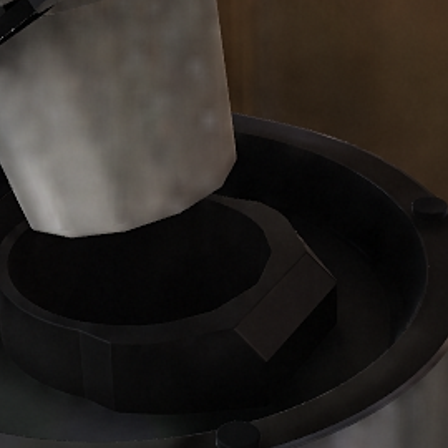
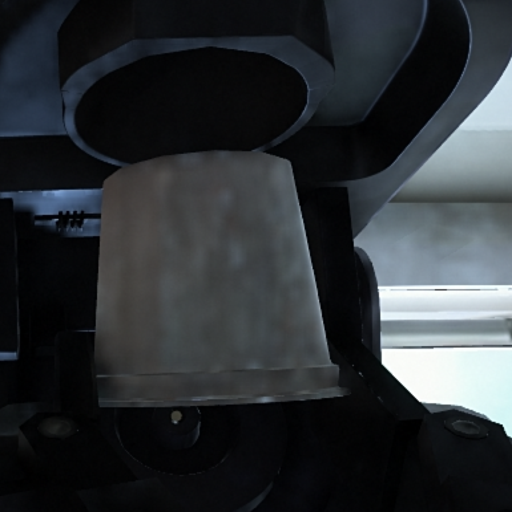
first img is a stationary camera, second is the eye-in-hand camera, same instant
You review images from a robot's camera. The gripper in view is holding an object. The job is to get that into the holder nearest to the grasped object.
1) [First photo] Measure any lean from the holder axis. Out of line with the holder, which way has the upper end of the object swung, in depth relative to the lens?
Away from the lens
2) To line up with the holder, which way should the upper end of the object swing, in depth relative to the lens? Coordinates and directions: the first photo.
Toward the lens
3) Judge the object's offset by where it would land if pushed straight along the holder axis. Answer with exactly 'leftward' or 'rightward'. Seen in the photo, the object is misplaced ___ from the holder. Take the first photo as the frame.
leftward
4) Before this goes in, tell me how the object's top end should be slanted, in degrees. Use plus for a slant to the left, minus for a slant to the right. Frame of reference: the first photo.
-12°
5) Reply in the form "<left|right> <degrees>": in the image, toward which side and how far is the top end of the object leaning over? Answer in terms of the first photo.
left 12
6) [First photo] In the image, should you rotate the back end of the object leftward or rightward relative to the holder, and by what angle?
Rightward, 12°
